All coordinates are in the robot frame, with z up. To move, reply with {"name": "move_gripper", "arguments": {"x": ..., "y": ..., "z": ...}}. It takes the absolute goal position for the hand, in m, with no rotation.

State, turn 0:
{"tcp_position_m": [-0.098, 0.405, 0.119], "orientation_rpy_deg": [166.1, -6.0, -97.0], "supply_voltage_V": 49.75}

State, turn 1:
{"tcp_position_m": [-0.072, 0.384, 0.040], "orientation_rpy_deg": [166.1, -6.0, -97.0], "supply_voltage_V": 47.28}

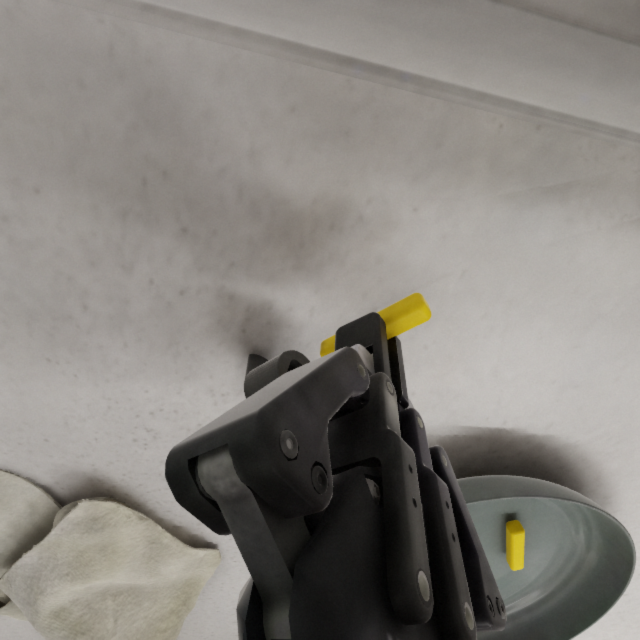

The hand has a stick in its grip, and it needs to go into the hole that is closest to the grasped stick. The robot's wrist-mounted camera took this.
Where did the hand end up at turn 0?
[-0.098, 0.405, 0.119]

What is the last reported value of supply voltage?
47.28 V

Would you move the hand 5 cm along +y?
{"name": "move_gripper", "arguments": {"x": -0.072, "y": 0.434, "z": 0.040}}
